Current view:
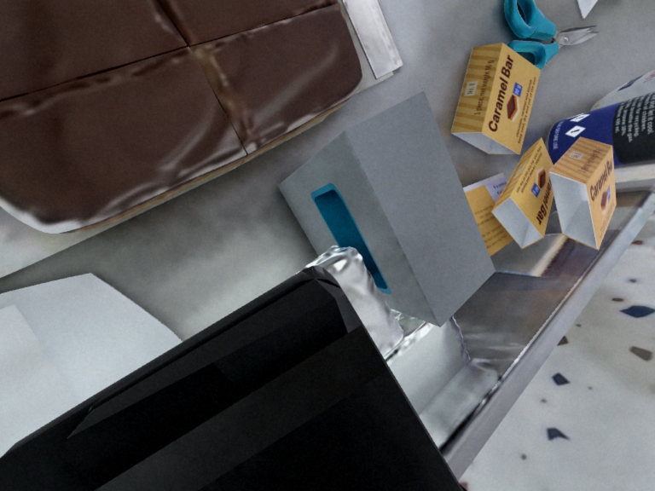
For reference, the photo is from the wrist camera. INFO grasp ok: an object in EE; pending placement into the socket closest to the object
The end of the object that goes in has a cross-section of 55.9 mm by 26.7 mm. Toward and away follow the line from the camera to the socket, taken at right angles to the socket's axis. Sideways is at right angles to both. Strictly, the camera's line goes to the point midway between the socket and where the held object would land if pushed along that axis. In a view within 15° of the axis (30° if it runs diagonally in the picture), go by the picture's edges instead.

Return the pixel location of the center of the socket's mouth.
(349, 242)

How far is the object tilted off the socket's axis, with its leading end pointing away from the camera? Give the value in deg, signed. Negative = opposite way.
-2

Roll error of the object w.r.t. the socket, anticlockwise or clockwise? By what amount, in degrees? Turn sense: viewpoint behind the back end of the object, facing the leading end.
1° clockwise

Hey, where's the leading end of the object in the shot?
(371, 287)

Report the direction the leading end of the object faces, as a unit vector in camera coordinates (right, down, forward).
[0.78, -0.55, 0.31]

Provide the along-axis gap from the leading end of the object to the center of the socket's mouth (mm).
5.0

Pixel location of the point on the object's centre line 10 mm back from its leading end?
(357, 299)

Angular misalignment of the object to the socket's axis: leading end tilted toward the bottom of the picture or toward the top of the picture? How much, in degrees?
0°

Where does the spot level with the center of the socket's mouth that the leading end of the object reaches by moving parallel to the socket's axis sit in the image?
(378, 282)

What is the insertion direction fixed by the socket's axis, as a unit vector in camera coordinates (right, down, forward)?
[0.77, -0.53, 0.34]

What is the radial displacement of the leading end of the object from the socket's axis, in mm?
26.1
